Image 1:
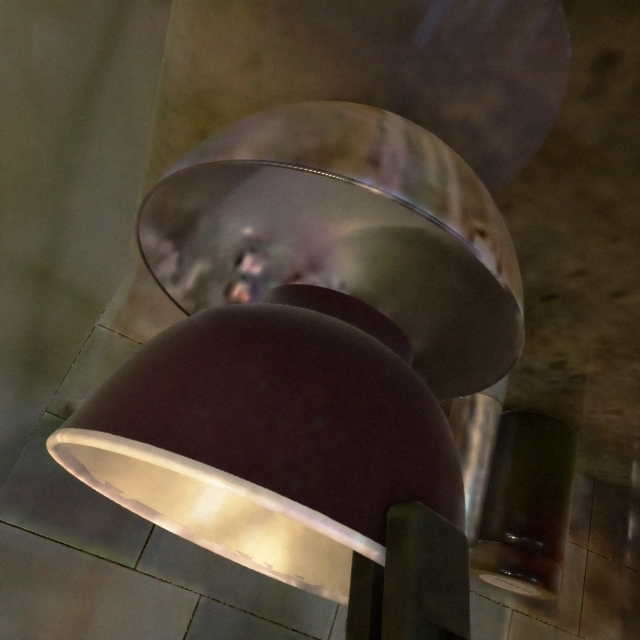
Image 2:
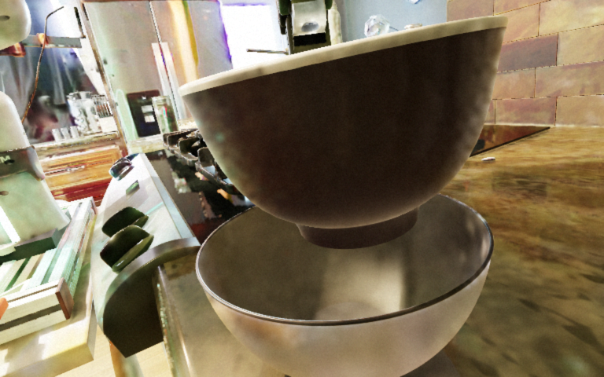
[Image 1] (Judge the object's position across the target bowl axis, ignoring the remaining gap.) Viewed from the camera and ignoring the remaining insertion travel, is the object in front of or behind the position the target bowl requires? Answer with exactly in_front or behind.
behind
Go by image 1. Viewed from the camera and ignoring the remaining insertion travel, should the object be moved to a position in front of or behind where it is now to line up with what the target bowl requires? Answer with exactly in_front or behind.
in_front
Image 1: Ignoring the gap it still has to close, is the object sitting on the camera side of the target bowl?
No
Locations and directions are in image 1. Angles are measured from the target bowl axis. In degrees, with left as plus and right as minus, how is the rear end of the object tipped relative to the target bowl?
+3°
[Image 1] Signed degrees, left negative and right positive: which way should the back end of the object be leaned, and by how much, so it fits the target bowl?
+3°
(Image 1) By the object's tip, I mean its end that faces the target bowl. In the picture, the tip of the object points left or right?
right
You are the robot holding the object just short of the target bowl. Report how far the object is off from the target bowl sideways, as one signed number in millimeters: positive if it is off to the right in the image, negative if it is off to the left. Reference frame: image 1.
+7.1 mm
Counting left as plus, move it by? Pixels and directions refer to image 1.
7.1 mm
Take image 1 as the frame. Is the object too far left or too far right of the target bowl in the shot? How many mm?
Right, 7.1 mm
